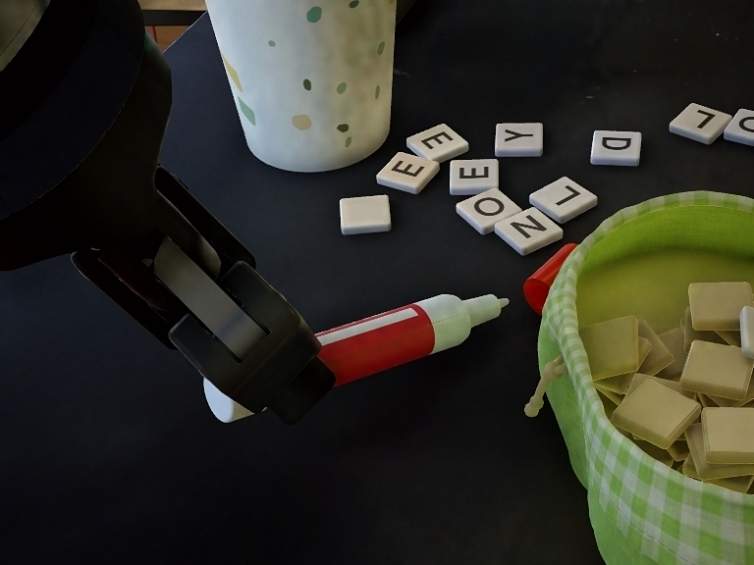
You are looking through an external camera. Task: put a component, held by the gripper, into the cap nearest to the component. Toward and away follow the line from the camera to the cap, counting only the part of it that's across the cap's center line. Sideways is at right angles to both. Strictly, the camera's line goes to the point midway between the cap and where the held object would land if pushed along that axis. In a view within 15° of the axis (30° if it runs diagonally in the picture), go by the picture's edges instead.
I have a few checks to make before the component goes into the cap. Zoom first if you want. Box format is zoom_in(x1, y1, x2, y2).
zoom_in(420, 220, 580, 380)
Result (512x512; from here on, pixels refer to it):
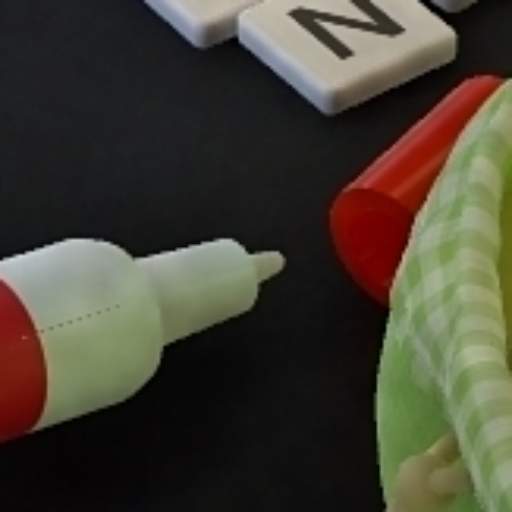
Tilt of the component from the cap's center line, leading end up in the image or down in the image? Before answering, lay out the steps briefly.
Leading end at [279, 260]
30 mm back along its center line: [57, 332]
If it were straight, that would be at [94, 406]
The difference has a component of 80.4 px up in the image
At about 9.61 px/mm, that's 80.4 / 9.61 = 8.4 mm
Its tail end leans asin(8.4 / 30) = 16° that way, so its leading end points down in the image
=> Down
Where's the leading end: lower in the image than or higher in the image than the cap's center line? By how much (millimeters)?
Higher, 6.5 mm
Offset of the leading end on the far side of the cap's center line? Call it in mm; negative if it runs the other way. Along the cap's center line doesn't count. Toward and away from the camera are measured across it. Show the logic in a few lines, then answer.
Leading end at [279, 260], cap at [387, 252]
Gap along the axis ≈ 7.0 mm
Pushed straight in, it lands at [321, 227]
Its miss has a component of 36.1 px away from the camera
Scale that way ≈ 5.46 px/mm
Offset = 36.1 / 5.46 = 6.6 mm
=> 6.6
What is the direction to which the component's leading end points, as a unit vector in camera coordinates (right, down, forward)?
[0.82, -0.24, 0.52]
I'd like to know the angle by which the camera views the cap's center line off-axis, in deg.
54°
